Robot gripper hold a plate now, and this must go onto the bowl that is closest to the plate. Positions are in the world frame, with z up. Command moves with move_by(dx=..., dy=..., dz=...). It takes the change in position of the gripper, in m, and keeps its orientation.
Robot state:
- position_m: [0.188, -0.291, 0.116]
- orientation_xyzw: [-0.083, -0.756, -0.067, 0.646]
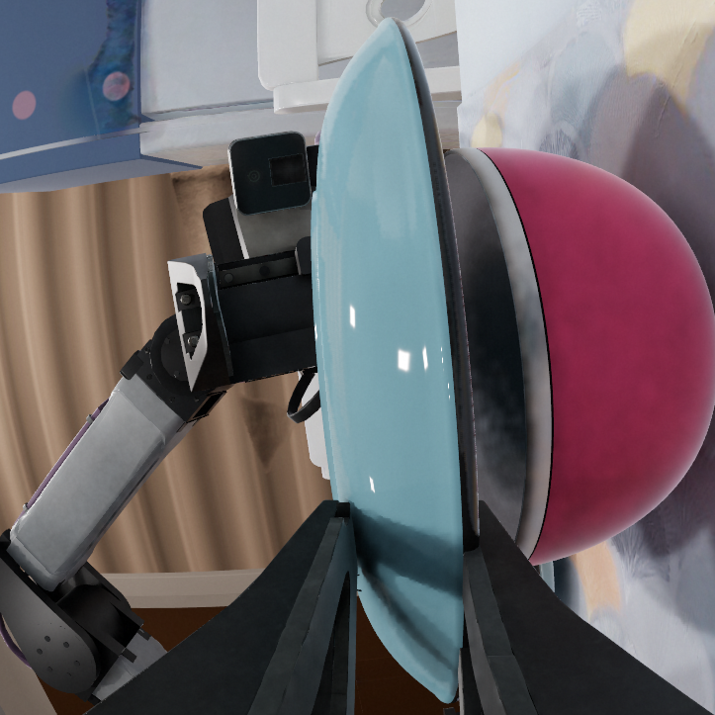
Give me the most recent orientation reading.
[-0.083, -0.756, -0.067, 0.646]
